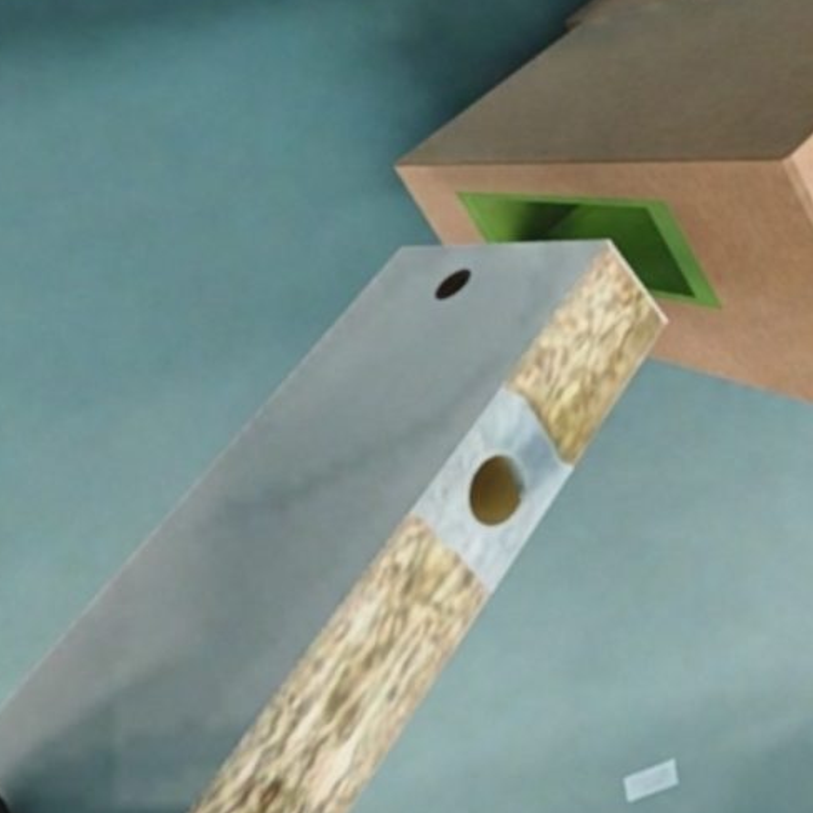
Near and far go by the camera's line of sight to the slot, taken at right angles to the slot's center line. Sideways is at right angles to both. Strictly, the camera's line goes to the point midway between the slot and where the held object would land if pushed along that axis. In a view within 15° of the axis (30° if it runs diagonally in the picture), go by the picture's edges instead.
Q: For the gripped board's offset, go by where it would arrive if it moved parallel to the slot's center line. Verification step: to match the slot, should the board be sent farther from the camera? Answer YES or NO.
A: YES
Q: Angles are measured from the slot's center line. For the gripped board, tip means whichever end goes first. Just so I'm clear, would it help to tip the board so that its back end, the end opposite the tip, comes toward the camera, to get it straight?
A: No
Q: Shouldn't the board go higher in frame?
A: No
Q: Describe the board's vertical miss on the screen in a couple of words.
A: Too far up
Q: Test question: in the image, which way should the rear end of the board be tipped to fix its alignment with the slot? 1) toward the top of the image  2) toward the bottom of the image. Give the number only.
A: 1
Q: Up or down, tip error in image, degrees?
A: Up 10°
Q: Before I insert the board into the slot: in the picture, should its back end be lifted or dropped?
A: Lifted
